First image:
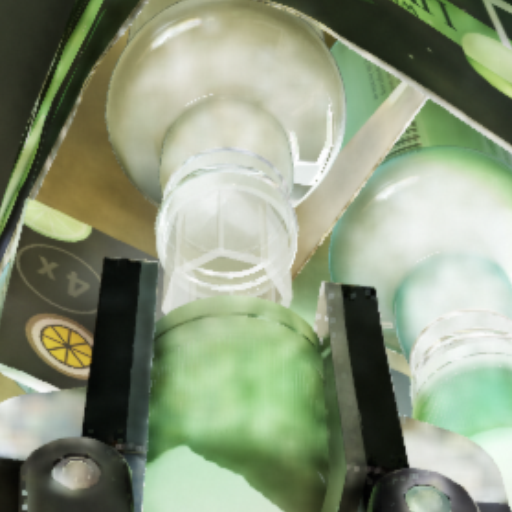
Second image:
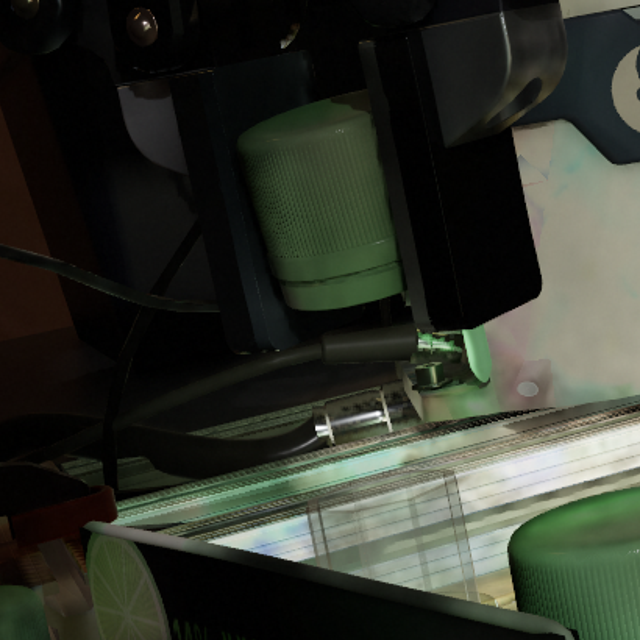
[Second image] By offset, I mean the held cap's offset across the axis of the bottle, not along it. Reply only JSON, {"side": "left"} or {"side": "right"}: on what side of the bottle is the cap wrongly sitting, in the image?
{"side": "right"}
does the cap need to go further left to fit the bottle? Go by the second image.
yes
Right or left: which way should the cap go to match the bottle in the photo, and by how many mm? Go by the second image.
Left, 5.0 mm
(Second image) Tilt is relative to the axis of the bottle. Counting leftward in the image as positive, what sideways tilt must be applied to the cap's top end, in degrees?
-6°
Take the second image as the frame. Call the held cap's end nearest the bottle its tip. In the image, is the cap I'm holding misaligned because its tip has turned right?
Yes
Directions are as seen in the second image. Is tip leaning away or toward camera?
away
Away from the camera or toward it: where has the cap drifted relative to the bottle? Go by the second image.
Away from it
